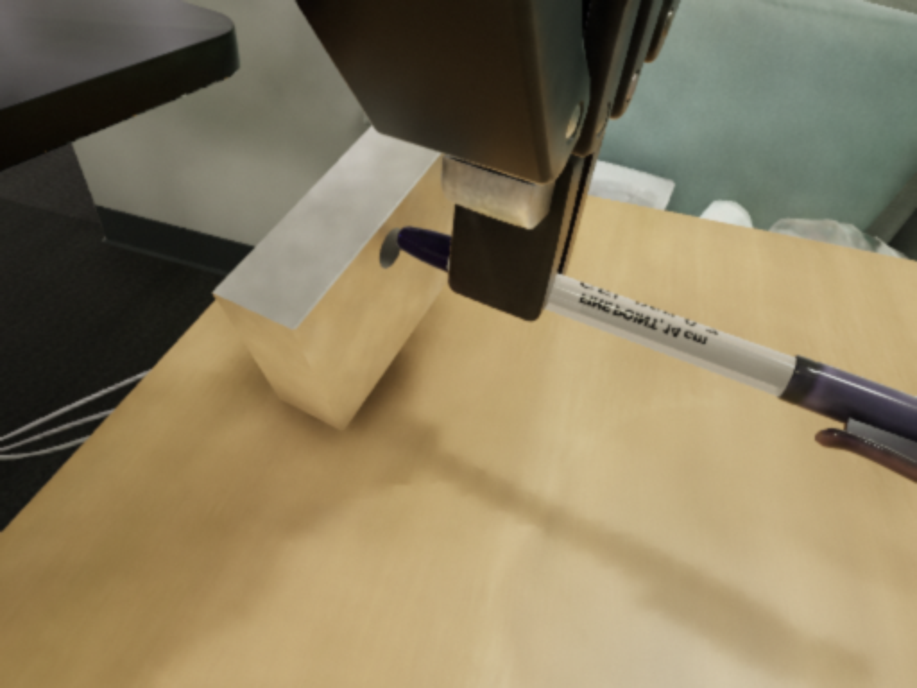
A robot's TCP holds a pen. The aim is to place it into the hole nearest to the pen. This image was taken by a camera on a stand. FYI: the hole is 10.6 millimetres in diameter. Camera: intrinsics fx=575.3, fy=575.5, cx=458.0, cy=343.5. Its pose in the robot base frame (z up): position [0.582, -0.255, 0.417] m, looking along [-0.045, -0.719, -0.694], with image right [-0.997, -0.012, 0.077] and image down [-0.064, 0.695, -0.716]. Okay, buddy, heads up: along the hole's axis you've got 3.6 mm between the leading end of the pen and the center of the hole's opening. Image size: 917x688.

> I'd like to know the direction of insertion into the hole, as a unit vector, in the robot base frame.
[0.89, -0.46, 0.00]

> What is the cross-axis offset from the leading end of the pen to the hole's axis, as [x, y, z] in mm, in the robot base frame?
[-0.8, -1.6, -6.0]

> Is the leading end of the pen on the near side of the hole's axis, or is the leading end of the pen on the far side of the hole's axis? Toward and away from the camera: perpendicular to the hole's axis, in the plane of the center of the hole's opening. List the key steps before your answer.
Leading end at (400, 236), hole at (391, 248)
Gap along the axis ≈ 3.6 mm
Pushed straight in, it lands at (387, 231)
Its miss has a component of 9.8 px to the near side
Scale that way ≈ 1.89 px/mm
Offset = 9.8 / 1.89 = 5.2 mm
=> near side

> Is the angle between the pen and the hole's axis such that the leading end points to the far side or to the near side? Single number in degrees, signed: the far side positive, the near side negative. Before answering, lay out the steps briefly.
If it were straight, the pen would be seen about 64° from end-on
It's seen about 64° from end-on
Its tail end leans 64 - 64 = 0°
=> 0

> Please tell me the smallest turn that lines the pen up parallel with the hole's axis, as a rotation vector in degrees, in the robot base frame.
[0, 0, -1]
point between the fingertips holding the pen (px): (503, 282)
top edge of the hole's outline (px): (398, 227)
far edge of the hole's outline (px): (400, 251)
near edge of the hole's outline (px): (381, 245)
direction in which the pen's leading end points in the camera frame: [-0.88, -0.37, 0.28]
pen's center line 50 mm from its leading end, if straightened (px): (600, 311)
